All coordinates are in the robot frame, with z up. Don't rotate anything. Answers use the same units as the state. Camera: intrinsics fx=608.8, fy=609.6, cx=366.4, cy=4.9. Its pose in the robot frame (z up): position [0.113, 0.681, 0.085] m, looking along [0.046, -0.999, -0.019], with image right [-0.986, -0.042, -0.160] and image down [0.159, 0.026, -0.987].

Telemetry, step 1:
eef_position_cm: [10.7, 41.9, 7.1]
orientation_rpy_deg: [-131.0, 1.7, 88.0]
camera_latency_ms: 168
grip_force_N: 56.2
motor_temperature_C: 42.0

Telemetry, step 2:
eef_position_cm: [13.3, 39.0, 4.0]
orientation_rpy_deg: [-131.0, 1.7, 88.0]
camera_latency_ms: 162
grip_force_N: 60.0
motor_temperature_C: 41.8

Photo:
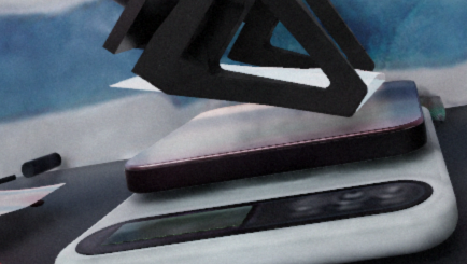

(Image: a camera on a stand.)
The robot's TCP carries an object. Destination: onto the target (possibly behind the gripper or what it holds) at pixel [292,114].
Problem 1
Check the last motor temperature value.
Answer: 41.8 C
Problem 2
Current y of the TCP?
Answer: 39.0 cm
